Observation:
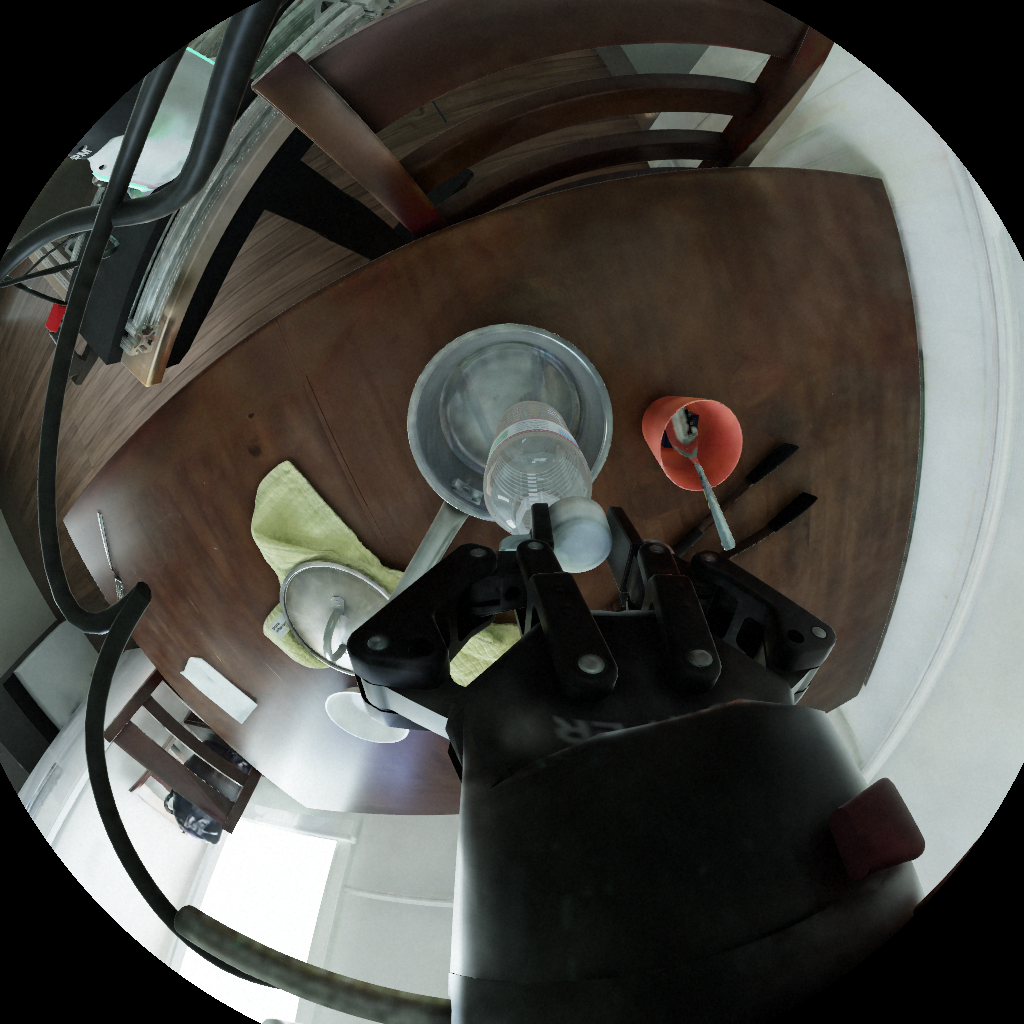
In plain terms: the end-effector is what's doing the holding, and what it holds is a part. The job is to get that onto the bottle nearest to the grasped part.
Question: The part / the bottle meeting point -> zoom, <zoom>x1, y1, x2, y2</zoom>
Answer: <zoom>480, 420, 650, 590</zoom>
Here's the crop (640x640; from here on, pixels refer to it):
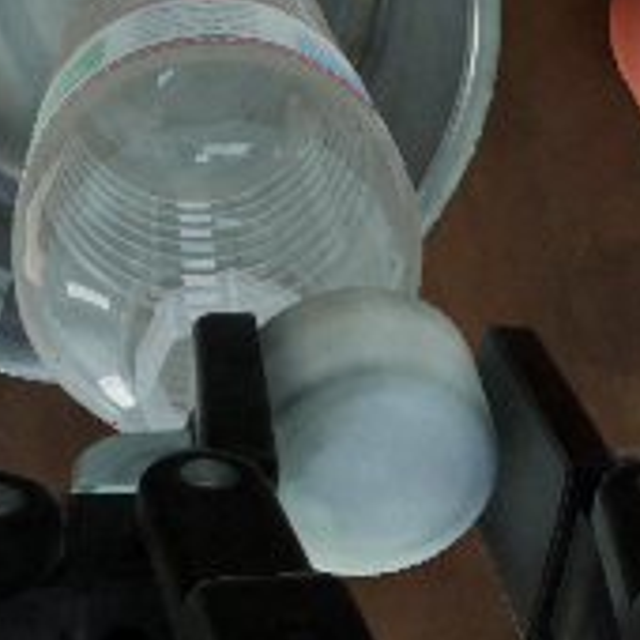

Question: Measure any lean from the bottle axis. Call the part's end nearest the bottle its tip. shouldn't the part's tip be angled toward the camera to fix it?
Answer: no

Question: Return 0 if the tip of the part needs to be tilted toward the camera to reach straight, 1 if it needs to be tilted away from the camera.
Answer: 1

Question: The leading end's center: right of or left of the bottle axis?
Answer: right

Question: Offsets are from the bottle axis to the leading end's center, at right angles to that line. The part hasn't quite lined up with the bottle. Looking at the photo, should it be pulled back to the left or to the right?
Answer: It should be pulled back to the left.

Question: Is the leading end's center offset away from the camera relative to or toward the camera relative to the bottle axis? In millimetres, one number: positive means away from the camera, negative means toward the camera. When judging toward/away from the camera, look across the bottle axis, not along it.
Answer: -2

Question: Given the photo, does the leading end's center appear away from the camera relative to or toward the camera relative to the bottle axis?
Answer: toward
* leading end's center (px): (352, 394)
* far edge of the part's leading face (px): (368, 493)
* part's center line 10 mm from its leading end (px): (363, 443)
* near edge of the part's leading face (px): (334, 287)
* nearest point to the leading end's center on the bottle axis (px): (238, 432)
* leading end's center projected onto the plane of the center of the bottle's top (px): (343, 361)
